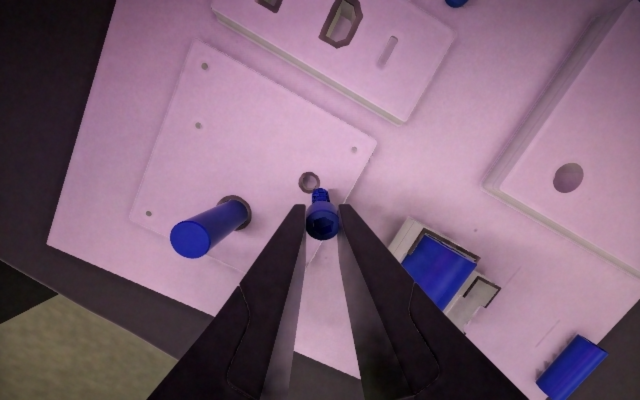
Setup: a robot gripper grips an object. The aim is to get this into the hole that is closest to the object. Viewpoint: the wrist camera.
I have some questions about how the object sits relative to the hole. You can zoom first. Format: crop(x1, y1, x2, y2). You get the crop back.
crop(270, 130, 370, 230)
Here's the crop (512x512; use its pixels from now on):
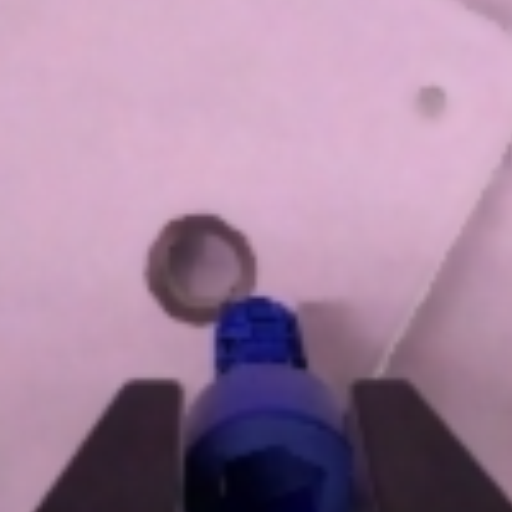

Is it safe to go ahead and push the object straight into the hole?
No. Tilt the object's back end 13° up in the image, pivoting on its leading end. Shift the object 6.2 mm left and 3.9 mm up in the image. Then push it straight in.
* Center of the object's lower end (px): (257, 335)
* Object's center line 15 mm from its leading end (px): (260, 406)
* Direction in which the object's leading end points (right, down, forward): [-0.02, -0.41, 0.91]
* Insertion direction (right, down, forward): [-0.01, -0.19, 0.98]

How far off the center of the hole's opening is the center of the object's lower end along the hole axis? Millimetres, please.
Can't tell exactly when looking along the axis: about 18 to 31 mm. A side view would help.
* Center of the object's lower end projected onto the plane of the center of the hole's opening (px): (255, 305)
